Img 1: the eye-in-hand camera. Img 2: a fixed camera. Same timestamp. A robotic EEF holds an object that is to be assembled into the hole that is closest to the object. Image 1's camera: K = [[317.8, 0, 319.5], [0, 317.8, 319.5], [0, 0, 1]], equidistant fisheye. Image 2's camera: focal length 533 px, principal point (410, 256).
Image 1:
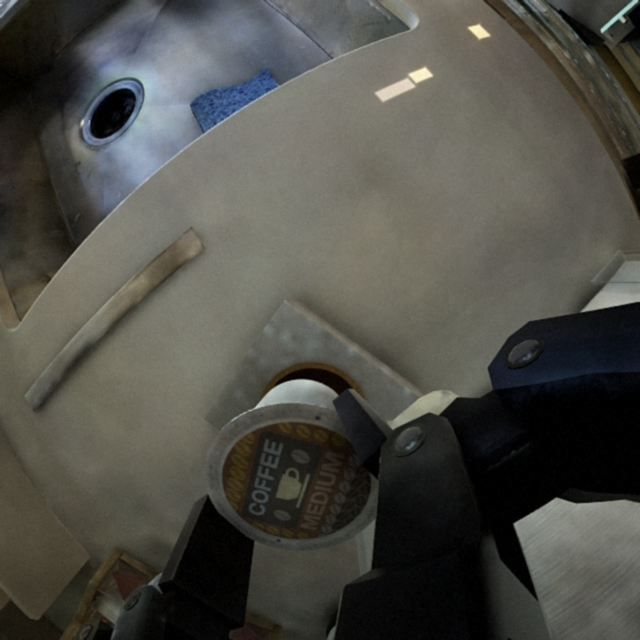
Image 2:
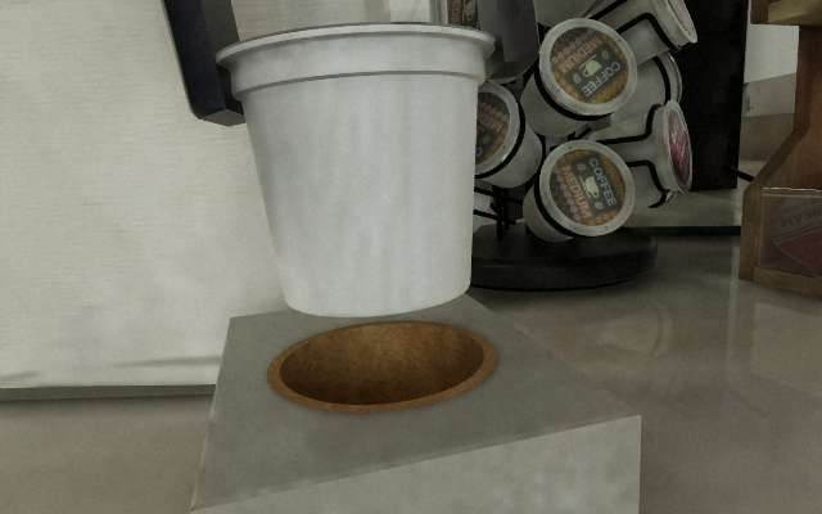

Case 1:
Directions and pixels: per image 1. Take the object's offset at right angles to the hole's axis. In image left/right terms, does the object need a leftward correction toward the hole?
No

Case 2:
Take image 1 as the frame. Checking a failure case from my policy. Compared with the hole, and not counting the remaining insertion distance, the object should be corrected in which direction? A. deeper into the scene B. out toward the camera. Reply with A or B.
A

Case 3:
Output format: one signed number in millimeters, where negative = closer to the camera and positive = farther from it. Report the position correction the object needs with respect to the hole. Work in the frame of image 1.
2.6
